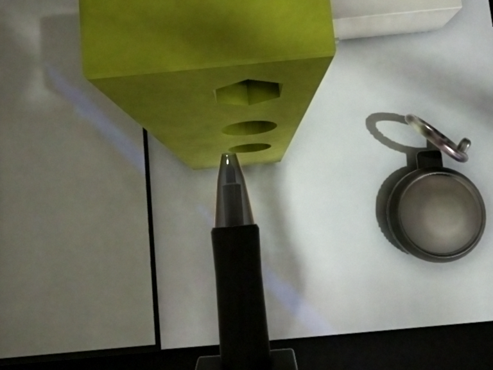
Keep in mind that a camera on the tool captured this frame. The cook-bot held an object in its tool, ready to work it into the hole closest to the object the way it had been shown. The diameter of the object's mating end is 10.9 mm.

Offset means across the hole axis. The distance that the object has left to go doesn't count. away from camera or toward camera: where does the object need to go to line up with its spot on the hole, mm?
toward camera, 3 mm
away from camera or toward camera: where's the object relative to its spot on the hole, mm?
away from camera, 3 mm
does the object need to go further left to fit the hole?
no
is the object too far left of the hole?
yes
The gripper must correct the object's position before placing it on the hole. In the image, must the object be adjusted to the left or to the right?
To the right
